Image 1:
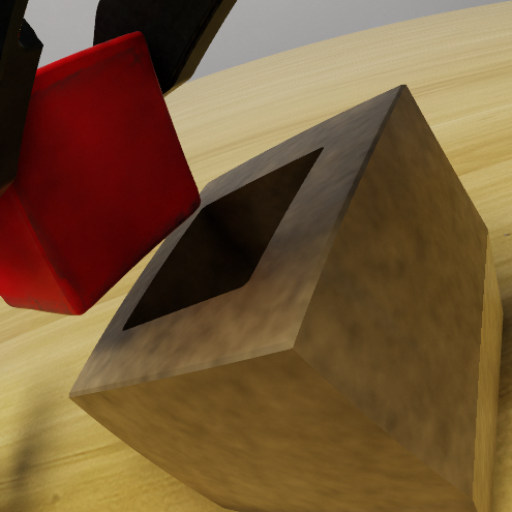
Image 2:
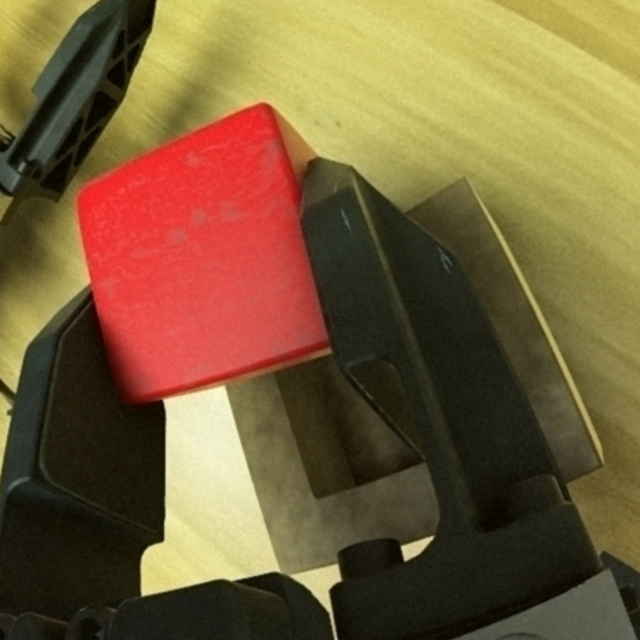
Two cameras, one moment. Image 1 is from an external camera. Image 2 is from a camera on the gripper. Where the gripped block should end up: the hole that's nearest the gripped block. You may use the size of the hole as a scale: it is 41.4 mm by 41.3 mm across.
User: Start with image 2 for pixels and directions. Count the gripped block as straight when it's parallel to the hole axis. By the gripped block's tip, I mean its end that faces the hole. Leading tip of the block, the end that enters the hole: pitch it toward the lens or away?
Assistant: Toward the lens
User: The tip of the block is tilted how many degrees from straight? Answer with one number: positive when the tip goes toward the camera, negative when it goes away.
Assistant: -15°
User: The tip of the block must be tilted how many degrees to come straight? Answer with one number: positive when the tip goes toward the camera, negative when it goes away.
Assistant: +15°
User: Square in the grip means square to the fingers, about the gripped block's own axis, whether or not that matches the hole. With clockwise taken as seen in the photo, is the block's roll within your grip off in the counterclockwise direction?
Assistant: No
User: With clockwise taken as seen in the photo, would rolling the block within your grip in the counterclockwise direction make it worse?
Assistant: No
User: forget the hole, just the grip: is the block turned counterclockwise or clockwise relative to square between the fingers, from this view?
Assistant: clockwise
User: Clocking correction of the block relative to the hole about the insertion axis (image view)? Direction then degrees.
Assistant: CCW 6 deg
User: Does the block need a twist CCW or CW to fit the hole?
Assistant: It needs a 6° twist CCW.
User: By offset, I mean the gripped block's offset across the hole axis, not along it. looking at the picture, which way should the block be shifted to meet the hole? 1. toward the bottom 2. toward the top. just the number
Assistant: 1
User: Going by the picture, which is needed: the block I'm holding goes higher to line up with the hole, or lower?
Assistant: lower
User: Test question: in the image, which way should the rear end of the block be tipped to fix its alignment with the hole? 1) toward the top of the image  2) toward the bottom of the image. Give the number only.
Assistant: 1
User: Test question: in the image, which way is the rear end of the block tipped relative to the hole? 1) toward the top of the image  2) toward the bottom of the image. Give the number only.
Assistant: 2
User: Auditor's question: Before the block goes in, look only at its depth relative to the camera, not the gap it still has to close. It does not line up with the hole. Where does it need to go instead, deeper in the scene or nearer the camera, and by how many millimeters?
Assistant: Nearer the camera, 23.5 mm
